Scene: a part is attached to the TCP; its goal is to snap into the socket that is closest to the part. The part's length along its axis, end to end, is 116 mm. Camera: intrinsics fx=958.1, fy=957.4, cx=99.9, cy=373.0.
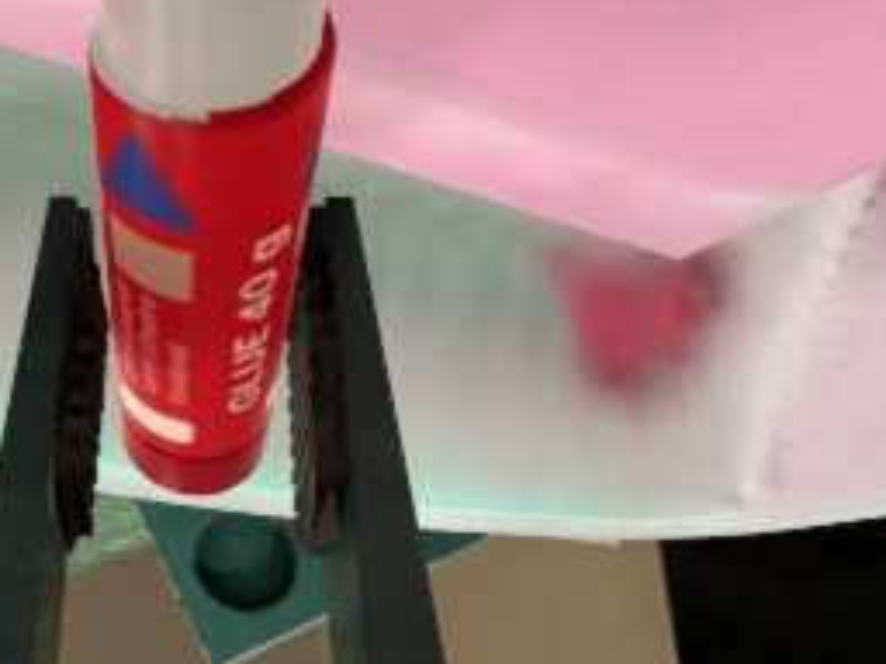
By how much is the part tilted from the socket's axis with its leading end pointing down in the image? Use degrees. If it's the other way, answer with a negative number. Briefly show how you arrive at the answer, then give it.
Leading end at (192, 429)
50 mm back along its center line: (183, 258)
If it were straight, that would be at (178, 320)
The difference has a component of 64.9 px up in the image
At about 6.26 px/mm, that's 64.9 / 6.26 = 10.4 mm
Its back end leans asin(10.4 / 50) = 12° that way, so its leading end points down in the image
So: 12

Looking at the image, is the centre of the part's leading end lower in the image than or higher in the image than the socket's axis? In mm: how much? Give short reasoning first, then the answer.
Leading end at (192, 429), socket at (243, 556)
Gap along the axis ≈ 103.4 mm
Pushed straight in, it lands at (207, 540)
Its miss has a component of 17.3 px up in the image
Scale that way ≈ 3.48 px/mm
Offset = 17.3 / 3.48 = 5.0 mm
So: Higher, 5.0 mm
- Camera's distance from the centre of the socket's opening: 28.2 cm
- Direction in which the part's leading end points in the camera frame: [0.11, 0.55, 0.83]
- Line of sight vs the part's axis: 30°
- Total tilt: 12°
